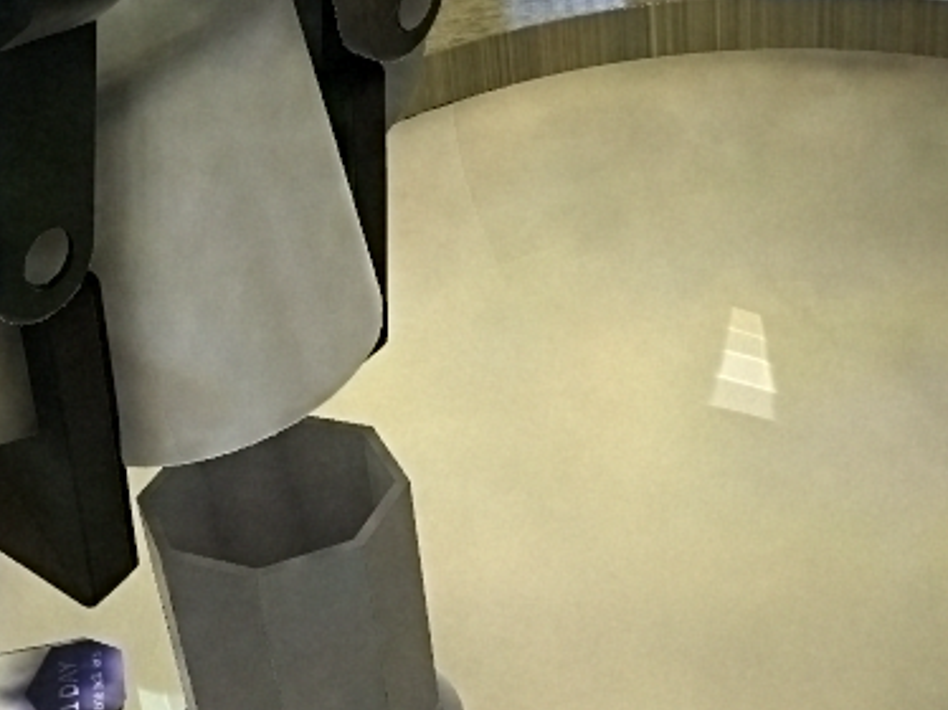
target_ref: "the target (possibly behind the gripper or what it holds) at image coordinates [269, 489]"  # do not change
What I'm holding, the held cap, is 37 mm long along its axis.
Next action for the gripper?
Swing the held cap's back end 8 degrees right, pivoting on its leading end. Move the held cap 3.0 mm right and 5.3 mm away from the camera. Then guide it straight on.

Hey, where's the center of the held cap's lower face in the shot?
[217, 369]

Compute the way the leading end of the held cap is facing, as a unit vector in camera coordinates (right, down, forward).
[0.32, 0.81, 0.49]

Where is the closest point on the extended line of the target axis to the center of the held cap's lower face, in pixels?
[240, 337]

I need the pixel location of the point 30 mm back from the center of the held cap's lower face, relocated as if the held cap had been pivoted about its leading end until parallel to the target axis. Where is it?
[161, 90]
